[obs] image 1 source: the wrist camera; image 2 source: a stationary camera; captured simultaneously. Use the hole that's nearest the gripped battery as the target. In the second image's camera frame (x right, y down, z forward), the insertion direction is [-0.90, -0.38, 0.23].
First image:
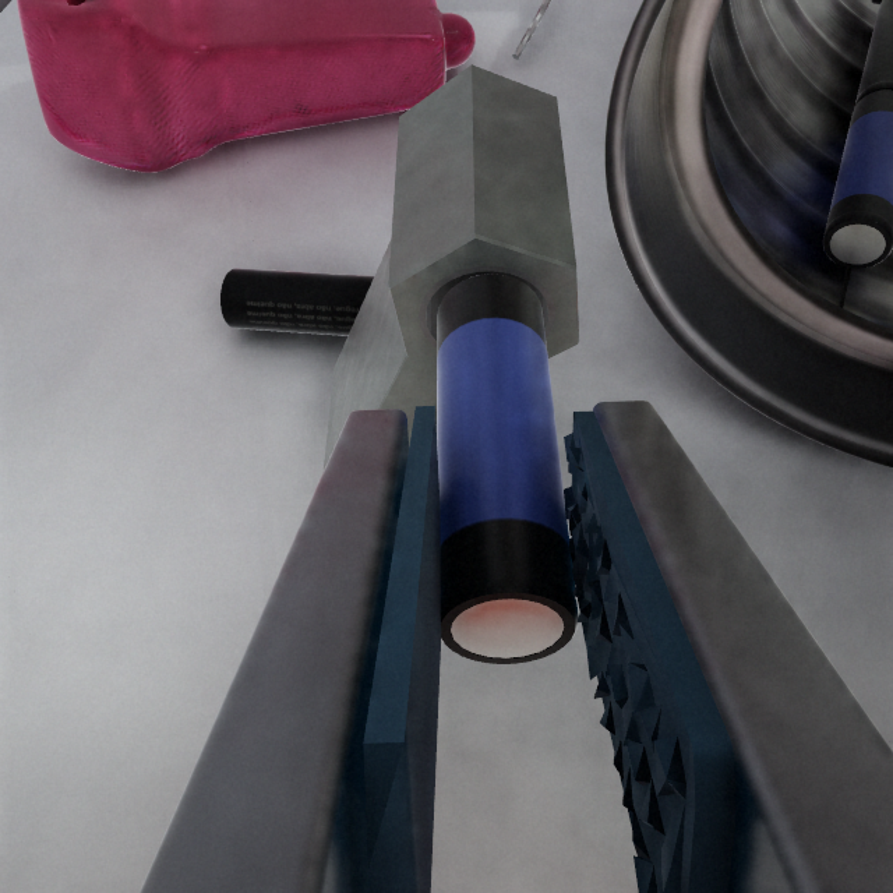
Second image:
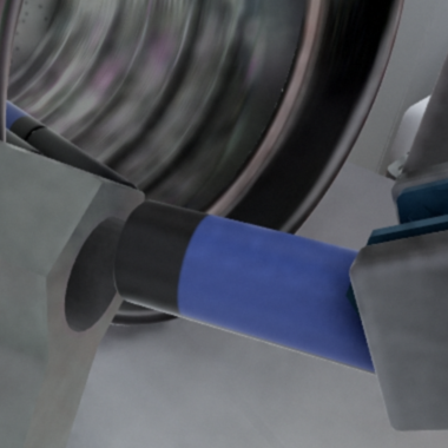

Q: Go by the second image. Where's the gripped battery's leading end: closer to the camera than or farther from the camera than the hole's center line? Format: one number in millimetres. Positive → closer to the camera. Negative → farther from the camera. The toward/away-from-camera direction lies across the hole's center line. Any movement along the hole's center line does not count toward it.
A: +3.0
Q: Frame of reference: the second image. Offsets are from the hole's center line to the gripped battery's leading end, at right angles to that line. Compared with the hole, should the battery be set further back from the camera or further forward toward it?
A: Further back
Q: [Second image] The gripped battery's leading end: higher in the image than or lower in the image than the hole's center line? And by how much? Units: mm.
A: Higher, 5.1 mm
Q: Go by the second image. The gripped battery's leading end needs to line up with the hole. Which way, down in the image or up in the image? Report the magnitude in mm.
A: Down, 5.1 mm
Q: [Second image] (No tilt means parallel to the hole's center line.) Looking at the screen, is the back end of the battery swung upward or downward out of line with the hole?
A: upward
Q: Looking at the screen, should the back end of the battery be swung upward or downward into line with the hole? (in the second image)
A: downward
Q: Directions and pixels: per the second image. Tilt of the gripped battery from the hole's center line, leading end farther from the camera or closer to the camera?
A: Farther
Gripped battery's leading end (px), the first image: (489, 307)
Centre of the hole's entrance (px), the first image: (487, 317)
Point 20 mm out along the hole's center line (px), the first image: (490, 427)
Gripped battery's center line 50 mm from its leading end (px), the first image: (507, 626)
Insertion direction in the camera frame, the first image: [0.01, -0.80, 0.60]
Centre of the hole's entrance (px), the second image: (98, 275)
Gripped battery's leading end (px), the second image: (128, 248)
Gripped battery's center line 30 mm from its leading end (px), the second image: (340, 305)
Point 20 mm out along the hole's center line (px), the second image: (224, 325)
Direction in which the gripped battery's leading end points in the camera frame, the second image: [-0.91, -0.29, 0.28]
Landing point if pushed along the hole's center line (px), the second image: (103, 238)
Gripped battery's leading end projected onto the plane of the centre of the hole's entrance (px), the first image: (488, 287)
